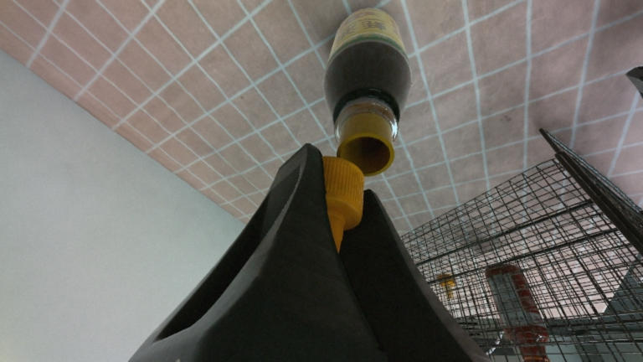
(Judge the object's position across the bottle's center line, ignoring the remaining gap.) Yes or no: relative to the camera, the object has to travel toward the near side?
Yes
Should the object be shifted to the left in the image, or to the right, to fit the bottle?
It should be shifted to the right.
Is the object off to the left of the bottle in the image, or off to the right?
It's off to the left.
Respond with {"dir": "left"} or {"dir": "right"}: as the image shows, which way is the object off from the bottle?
{"dir": "left"}
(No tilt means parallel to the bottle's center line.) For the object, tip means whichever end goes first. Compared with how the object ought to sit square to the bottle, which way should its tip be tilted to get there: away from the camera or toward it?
Away from the camera
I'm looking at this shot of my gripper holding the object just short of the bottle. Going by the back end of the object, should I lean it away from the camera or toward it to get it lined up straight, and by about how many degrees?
Toward the camera, 6°
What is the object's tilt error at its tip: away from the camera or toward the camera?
The tip is off by 6° toward the camera.
